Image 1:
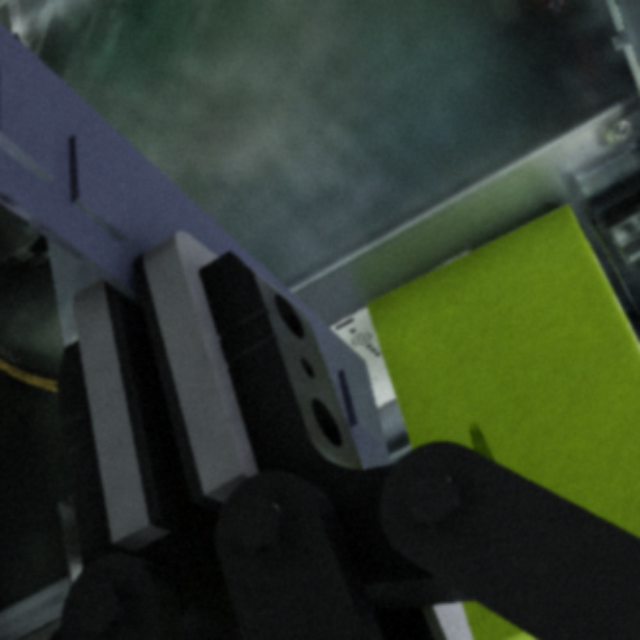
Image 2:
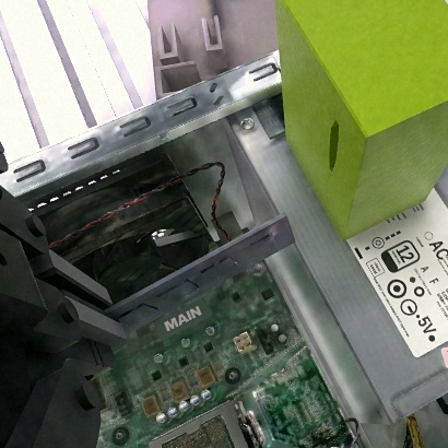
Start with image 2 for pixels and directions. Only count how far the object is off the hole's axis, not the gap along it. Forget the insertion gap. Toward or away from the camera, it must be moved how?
Toward the camera
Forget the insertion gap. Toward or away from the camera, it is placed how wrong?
Too far away from the camera
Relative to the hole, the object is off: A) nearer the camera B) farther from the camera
B
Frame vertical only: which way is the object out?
Toward the bottom
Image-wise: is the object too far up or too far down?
Too far down
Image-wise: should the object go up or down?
Up
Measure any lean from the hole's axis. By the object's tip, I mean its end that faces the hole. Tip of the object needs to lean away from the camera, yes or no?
Yes
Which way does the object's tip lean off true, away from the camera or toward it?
Toward
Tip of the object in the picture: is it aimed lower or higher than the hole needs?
higher
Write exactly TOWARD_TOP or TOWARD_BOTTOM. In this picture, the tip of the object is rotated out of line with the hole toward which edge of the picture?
TOWARD_TOP
